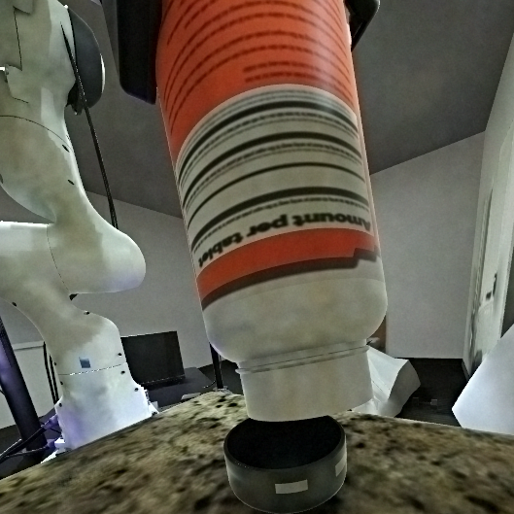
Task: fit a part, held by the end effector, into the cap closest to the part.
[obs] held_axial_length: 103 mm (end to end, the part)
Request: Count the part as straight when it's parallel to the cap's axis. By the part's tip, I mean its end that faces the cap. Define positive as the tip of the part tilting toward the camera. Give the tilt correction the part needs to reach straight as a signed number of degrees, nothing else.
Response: -11
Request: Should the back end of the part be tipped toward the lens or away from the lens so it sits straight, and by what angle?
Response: Toward the lens, 11°
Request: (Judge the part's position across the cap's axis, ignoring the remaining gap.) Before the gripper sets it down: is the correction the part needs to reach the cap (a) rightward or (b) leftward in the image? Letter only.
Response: b
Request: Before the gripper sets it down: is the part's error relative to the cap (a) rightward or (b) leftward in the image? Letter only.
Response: a
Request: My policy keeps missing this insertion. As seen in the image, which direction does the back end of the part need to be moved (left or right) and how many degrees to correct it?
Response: Right, 5 degrees
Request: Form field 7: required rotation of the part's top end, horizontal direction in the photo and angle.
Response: Right, 5°
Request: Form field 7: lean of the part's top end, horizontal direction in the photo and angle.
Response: Left, 5°
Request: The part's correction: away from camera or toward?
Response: Away from the camera.
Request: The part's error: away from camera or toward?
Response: Toward the camera.
